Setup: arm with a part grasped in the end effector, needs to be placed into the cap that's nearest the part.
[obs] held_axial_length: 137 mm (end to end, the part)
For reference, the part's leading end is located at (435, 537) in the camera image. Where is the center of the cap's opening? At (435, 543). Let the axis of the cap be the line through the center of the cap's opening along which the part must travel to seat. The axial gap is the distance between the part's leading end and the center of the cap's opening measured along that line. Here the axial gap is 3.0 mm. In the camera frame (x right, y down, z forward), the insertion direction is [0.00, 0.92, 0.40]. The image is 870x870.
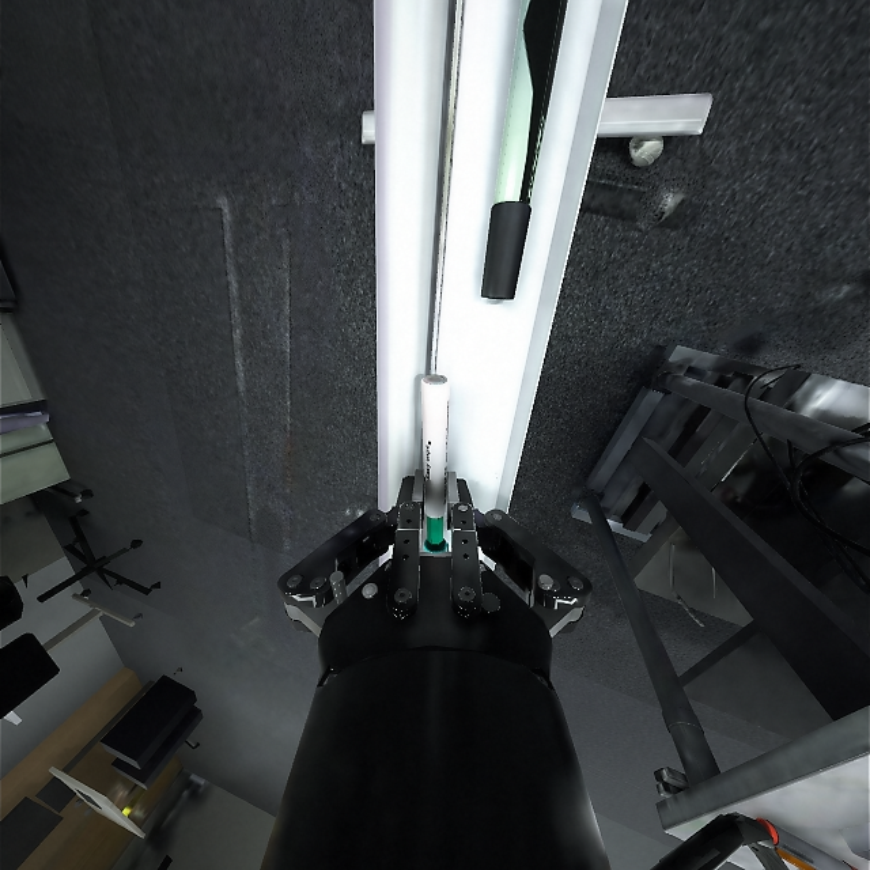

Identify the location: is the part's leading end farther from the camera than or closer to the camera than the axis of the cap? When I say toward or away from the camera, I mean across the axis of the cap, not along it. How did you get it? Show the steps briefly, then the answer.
Leading end at (435, 537), cap at (435, 543)
Gap along the axis ≈ 3.0 mm
Pushed straight in, it lands at (435, 540)
Its miss has a component of 3.7 px farther from the camera
Scale that way ≈ 0.92 px/mm
Offset = 3.7 / 0.92 = 4.0 mm
=> Farther
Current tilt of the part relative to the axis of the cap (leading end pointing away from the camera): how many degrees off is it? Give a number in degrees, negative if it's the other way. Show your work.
If it were straight, the part would be seen about 46° from end-on
It's seen about 37° from end-on
Its tail end leans 46 - 37 = 9° closer to the camera, so its leading end points farther from the camera
=> 9
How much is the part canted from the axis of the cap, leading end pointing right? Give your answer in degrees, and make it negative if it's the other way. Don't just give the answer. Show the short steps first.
Leading end at (435, 537)
50 mm back along its center line: (435, 492)
If it were straight, that would be at (435, 486)
The difference has a component of 0.1 px left
At about 1.35 px/mm, that's 0.1 / 1.35 = 0.1 mm
Its tail end leans asin(0.1 / 50) = 0° that way
=> 0
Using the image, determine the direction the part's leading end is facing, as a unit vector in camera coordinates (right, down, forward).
[0.00, 0.84, 0.54]
